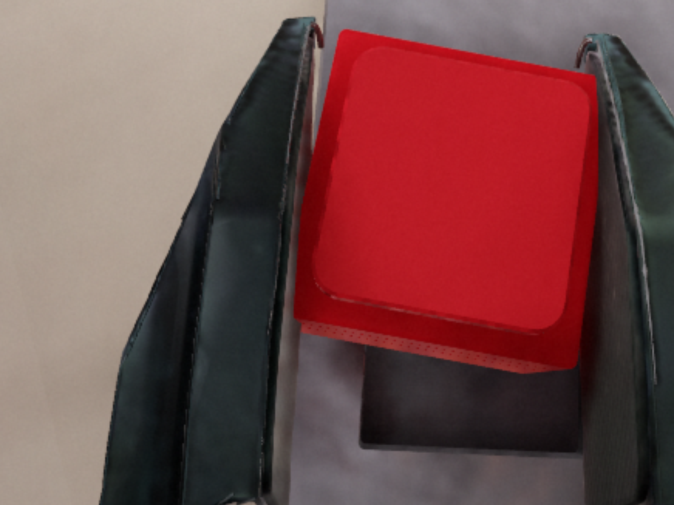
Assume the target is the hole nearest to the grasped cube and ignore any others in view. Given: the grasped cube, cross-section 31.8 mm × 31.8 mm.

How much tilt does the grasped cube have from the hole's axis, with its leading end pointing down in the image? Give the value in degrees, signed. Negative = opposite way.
0
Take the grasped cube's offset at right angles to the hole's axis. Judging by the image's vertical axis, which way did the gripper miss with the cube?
Up
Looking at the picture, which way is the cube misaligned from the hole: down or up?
Up
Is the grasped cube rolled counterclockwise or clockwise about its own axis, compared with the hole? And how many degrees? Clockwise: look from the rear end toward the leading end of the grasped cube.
clockwise, 7°
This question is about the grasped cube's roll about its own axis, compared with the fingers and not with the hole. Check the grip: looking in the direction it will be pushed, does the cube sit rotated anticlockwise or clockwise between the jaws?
It sits rotated clockwise between the jaws.
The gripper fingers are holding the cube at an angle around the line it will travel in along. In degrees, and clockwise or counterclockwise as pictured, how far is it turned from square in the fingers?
8 degrees, clockwise
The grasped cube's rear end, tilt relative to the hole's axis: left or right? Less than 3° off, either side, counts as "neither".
neither
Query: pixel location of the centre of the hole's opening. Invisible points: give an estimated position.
(486, 323)
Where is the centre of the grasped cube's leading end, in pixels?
(432, 233)
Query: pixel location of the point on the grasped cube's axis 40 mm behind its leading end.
(454, 188)
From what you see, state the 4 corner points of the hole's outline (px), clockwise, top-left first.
(374, 195), (604, 208), (605, 460), (357, 449)
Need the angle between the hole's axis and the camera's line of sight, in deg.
6°
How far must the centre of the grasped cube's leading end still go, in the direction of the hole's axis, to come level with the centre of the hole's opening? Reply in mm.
Hard to tell from nearly end-on: about 0 to 15 mm. A side view would settle it.
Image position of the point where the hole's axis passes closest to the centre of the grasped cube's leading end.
(489, 321)
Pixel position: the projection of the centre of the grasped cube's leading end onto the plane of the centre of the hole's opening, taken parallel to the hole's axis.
(430, 238)
